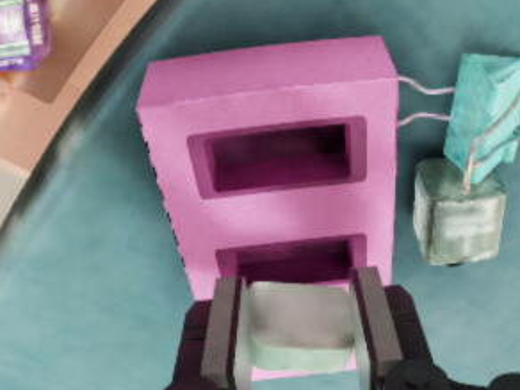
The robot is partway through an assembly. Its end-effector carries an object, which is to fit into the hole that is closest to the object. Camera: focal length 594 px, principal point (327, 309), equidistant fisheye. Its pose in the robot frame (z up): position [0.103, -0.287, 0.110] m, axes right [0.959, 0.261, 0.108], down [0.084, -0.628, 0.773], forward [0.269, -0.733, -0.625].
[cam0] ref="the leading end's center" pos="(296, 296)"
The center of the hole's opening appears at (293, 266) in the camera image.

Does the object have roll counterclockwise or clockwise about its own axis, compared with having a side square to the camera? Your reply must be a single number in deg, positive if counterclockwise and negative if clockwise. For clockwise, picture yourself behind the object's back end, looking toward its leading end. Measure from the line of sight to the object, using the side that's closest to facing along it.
-12

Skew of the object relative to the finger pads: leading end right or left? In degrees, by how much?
Left, 1°

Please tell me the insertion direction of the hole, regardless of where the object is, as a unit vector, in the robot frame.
[0.00, 0.00, -1.00]

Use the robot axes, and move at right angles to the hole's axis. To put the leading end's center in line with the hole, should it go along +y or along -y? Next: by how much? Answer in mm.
+y, 3 mm

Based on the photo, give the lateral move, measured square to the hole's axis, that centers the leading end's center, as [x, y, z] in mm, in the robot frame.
[-0.8, 2.9, 0.0]

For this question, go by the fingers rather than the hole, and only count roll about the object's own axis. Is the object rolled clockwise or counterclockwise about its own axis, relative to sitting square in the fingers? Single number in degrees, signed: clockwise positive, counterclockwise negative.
+12

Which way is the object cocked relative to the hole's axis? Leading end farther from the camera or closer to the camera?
Farther

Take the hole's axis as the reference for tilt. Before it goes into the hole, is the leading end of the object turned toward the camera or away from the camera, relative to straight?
away

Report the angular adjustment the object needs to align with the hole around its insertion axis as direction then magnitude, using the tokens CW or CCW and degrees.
CCW 14

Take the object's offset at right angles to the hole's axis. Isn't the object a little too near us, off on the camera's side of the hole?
No

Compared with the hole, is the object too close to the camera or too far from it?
Too far
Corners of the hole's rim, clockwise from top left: (228, 252), (352, 238), (353, 278), (238, 291)
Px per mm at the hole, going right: 3.7
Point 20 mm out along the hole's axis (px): (298, 324)
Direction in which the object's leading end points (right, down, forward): [-0.10, -0.75, 0.66]
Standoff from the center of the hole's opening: 8 mm
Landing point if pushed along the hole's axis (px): (293, 273)
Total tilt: 3°
